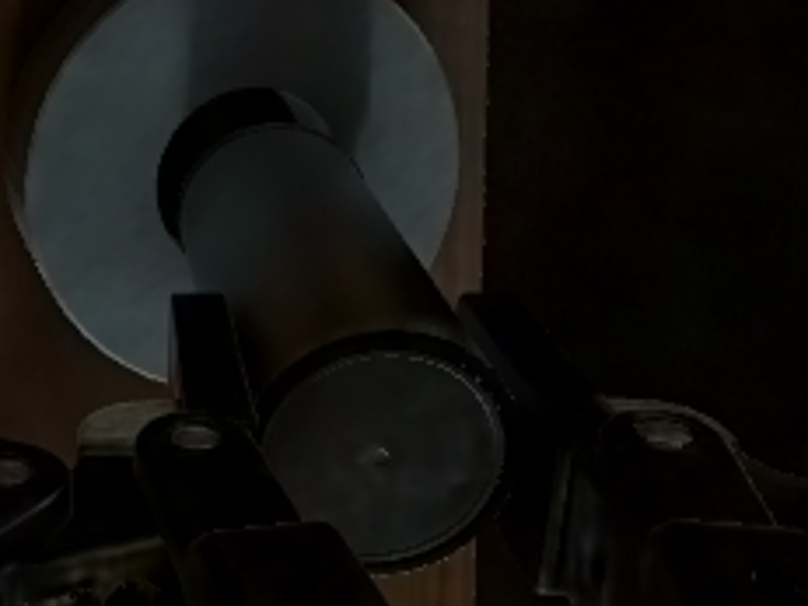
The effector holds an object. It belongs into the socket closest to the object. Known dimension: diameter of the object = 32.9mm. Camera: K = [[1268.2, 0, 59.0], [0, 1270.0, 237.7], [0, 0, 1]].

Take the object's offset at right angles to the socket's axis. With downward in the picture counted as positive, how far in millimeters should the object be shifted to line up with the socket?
-4.2 mm
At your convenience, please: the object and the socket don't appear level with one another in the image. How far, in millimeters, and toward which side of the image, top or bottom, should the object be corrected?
Toward the top, 4.2 mm
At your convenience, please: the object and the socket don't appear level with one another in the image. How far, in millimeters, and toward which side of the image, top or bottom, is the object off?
Toward the bottom, 4.2 mm
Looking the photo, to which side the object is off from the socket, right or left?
Right
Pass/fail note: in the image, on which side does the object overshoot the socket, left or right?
Right
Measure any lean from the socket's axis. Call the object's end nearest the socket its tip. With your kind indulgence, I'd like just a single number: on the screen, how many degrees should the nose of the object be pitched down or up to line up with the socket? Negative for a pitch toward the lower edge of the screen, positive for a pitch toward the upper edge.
-5°
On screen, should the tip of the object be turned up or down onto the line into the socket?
down
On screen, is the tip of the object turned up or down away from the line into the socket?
up
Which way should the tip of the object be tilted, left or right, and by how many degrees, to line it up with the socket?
Left, 10 degrees
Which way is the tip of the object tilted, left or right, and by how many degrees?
Right, 10 degrees
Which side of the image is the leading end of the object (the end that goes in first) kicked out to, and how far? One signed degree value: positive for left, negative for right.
-10°
